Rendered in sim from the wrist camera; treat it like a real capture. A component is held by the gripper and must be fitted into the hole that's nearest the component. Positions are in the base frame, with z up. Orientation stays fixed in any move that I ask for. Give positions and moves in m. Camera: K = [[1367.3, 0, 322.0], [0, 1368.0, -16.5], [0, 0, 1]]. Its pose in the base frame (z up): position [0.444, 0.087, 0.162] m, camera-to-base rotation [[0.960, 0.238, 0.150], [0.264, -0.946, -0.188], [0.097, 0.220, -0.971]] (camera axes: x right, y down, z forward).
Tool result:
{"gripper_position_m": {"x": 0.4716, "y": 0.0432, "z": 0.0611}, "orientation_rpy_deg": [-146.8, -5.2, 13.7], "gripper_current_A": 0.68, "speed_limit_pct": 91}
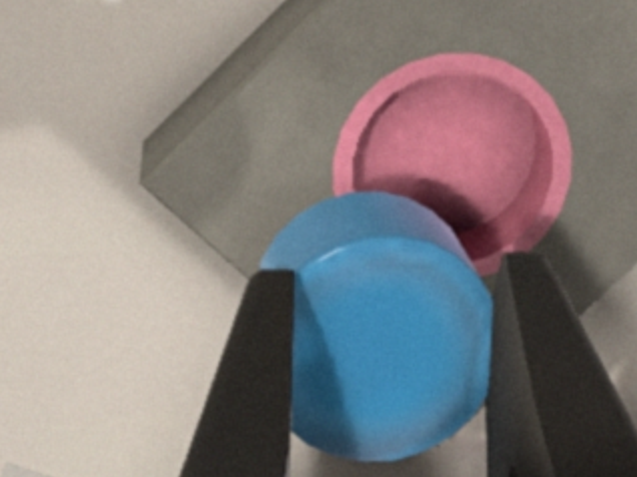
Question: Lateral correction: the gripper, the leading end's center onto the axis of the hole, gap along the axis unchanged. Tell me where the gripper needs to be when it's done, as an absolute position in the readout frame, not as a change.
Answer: {"x": 0.4807, "y": 0.0512, "z": 0.0611}

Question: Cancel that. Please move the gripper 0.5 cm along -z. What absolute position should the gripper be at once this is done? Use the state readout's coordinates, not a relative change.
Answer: {"x": 0.4716, "y": 0.0432, "z": 0.0561}
